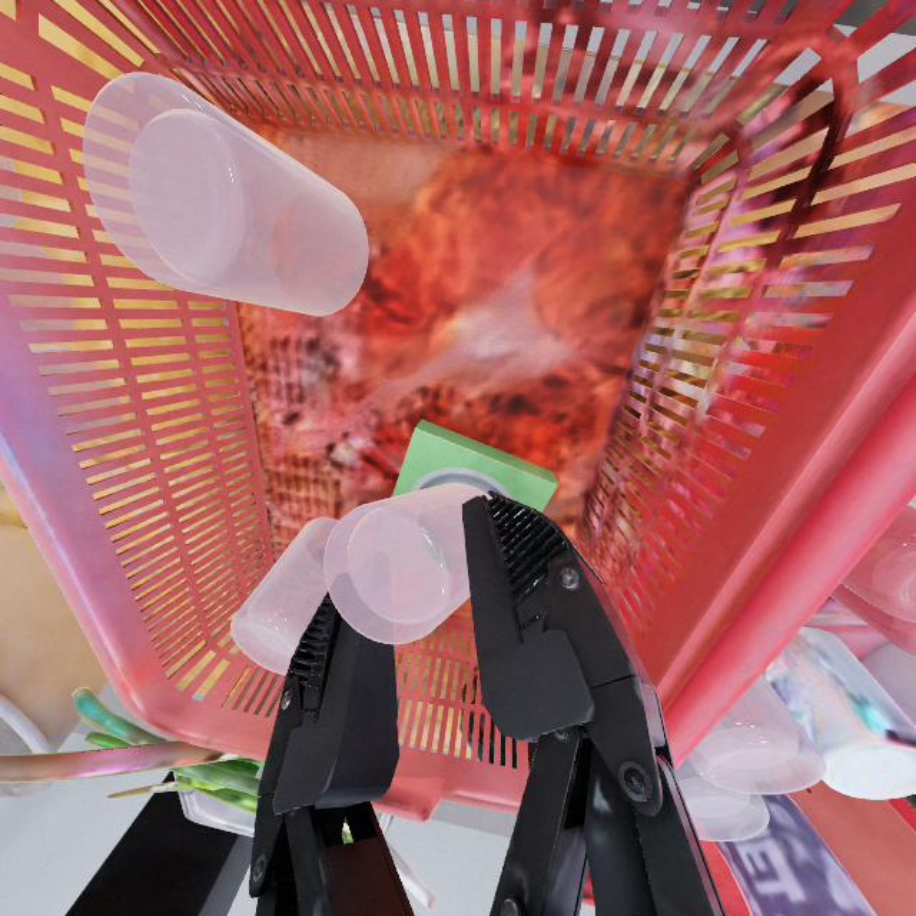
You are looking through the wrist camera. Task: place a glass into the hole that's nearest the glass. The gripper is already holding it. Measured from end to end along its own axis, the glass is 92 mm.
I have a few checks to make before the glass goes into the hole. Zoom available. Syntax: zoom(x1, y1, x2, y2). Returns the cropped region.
zoom(260, 350, 650, 740)
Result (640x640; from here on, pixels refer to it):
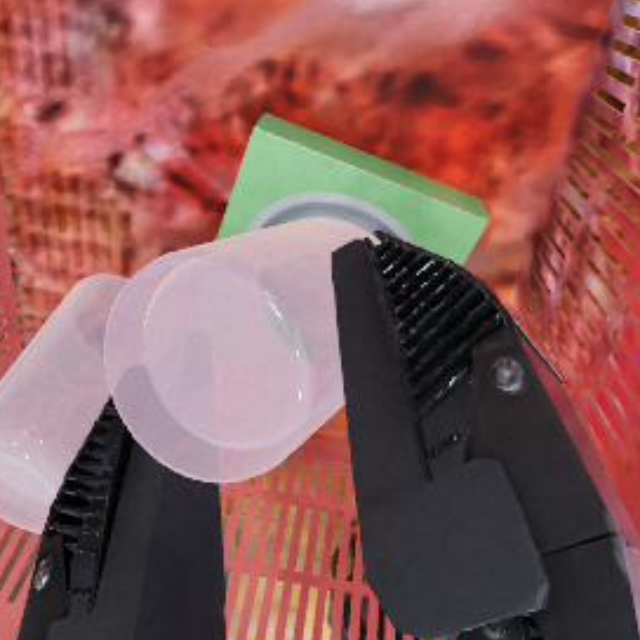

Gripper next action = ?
Tilt the glass's tail end 17° right and 24° away from the camera, pivoting on its leading end. Then slide it straight in.
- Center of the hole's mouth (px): (332, 270)
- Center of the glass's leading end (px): (330, 294)
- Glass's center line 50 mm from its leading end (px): (274, 322)
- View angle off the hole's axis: 34°
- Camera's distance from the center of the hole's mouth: 21.4 cm
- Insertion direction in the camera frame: [0.11, -0.39, 0.91]
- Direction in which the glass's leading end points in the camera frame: [0.34, 0.06, 0.94]
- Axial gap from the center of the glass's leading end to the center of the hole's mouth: 16.8 mm
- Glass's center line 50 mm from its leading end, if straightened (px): (313, 397)
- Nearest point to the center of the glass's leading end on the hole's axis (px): (327, 294)
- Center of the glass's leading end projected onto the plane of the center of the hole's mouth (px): (334, 270)
